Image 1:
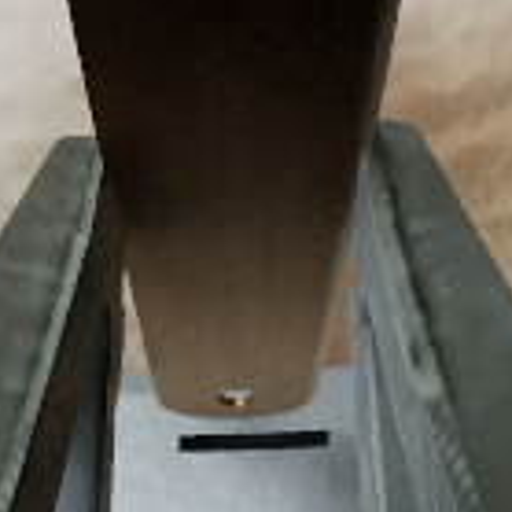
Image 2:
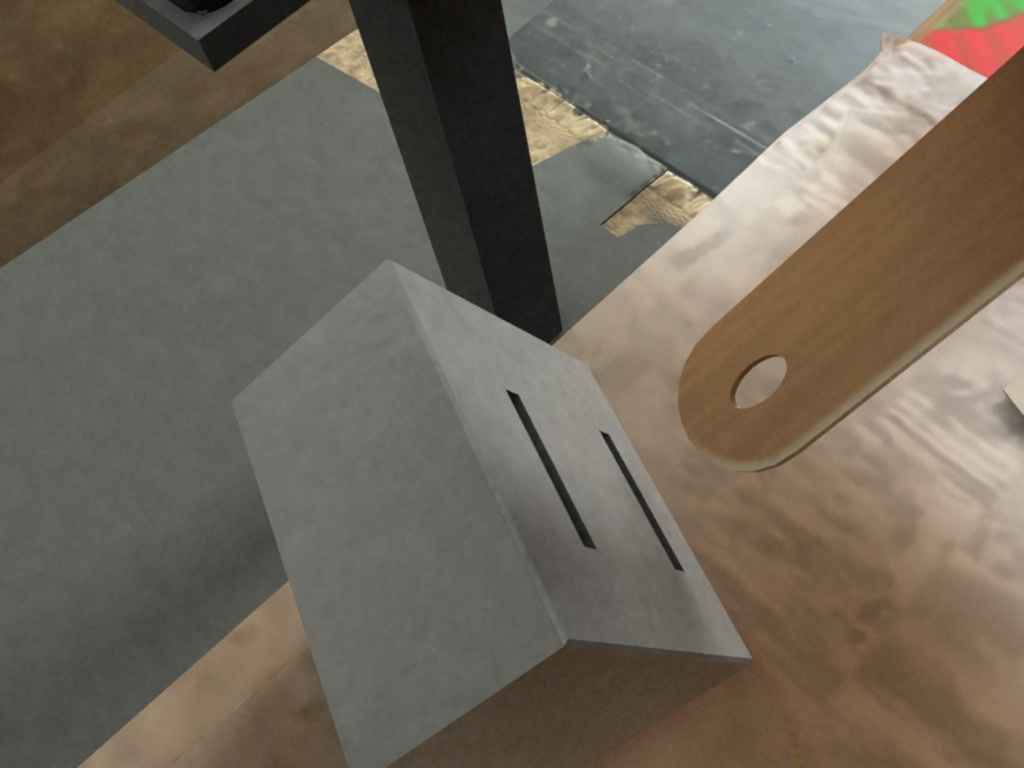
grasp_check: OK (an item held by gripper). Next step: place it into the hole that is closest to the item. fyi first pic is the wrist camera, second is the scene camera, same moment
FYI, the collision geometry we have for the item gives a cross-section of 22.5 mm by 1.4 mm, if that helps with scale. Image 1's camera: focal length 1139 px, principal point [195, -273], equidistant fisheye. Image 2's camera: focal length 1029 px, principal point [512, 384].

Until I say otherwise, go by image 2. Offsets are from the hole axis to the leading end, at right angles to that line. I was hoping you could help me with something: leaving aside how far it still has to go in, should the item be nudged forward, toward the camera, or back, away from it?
forward
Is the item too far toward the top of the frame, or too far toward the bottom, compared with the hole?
Too far toward the top
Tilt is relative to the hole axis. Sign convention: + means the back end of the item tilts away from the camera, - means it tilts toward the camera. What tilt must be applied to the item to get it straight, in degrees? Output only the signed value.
+6.5
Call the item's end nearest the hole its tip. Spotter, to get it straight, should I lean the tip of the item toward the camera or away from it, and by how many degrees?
Toward the camera, 6.5°
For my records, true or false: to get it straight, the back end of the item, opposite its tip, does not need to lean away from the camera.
False
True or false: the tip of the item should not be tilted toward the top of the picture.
False
